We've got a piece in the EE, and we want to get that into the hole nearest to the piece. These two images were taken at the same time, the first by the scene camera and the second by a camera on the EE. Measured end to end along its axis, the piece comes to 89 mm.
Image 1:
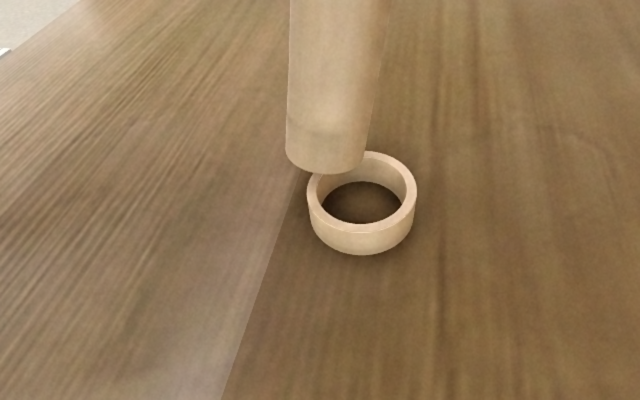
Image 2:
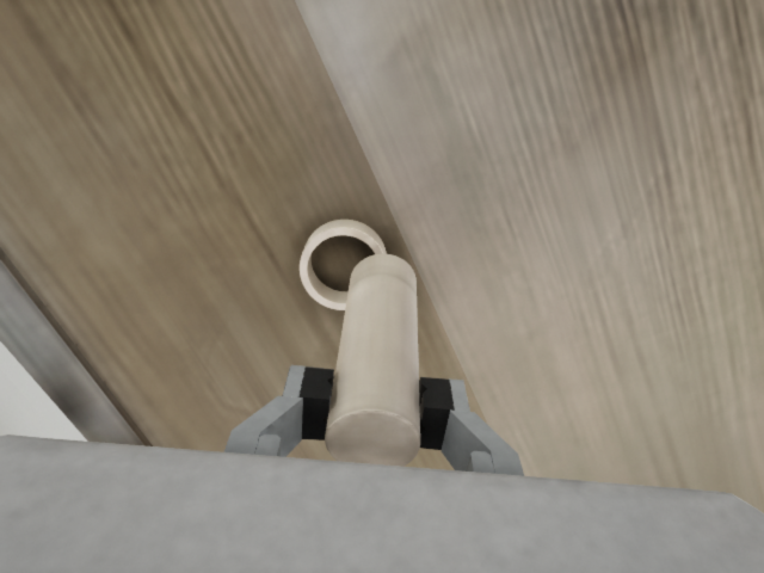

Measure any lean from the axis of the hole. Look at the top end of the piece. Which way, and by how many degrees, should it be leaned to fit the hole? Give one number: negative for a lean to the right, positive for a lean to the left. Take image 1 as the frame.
+9°
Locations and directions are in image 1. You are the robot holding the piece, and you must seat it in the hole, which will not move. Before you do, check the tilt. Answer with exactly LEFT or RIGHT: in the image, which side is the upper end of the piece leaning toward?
RIGHT
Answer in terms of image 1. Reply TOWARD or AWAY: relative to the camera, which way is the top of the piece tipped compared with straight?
AWAY
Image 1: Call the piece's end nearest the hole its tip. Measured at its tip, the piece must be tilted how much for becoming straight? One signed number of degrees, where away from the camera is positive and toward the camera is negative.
+9°
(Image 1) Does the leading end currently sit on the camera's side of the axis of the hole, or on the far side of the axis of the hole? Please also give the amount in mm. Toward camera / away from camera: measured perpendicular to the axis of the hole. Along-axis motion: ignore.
far side, 13 mm
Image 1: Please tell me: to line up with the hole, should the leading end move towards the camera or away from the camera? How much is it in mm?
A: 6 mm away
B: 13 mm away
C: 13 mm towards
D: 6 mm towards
C
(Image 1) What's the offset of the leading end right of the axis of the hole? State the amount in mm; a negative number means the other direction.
-13
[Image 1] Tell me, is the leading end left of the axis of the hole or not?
yes
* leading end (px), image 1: x=324, y=152
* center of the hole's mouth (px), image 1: x=360, y=188
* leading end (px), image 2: x=383, y=281
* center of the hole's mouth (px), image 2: x=343, y=270
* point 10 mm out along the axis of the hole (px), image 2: x=341, y=278
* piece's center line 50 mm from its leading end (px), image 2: x=379, y=357
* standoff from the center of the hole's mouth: 7 mm
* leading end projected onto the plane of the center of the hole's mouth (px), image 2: x=383, y=275
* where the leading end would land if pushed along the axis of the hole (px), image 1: x=325, y=165
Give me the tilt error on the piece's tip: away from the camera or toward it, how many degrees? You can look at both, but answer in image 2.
Toward the camera, 12°
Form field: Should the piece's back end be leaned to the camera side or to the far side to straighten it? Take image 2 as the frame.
The back end should be leaned 12° to the camera side.
